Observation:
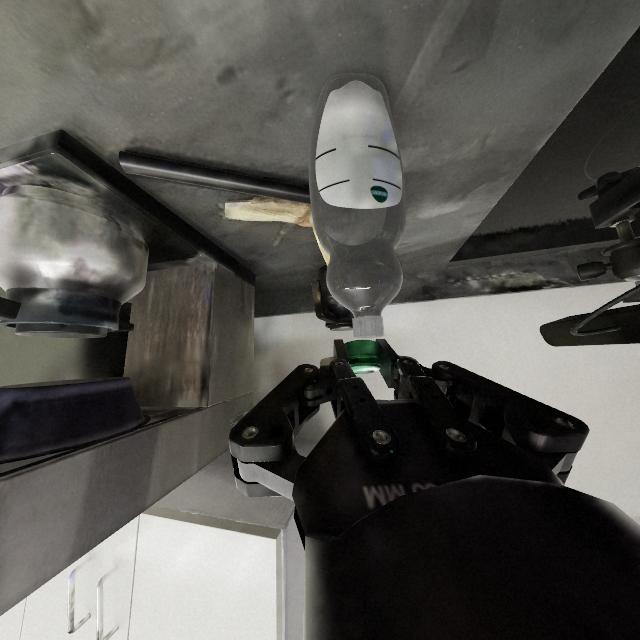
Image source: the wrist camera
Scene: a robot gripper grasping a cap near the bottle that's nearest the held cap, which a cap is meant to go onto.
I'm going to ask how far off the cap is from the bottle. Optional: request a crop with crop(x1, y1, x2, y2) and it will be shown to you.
crop(310, 300, 410, 400)
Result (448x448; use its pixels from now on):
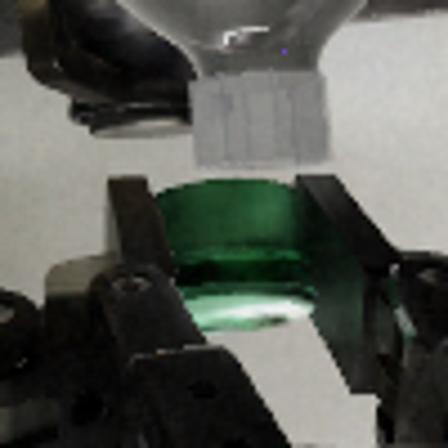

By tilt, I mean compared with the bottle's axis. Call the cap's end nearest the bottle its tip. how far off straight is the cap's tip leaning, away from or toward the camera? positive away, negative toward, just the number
+17°

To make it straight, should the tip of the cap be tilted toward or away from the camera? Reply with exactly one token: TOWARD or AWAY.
TOWARD

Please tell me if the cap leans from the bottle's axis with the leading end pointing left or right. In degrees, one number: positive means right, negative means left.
-3

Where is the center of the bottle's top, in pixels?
(264, 166)

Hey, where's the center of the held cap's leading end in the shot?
(218, 207)

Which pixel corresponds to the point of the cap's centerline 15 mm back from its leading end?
(227, 287)

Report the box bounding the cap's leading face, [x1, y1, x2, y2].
[135, 175, 303, 233]

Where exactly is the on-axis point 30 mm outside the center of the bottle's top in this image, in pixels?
(278, 335)

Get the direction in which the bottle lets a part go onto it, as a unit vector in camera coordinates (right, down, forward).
[-0.04, -0.98, 0.17]

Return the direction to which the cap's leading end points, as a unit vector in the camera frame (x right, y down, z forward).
[-0.03, -0.89, 0.45]

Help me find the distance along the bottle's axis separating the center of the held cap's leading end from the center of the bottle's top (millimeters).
6.9 mm

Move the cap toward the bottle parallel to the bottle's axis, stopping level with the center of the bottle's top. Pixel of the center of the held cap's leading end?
(215, 169)
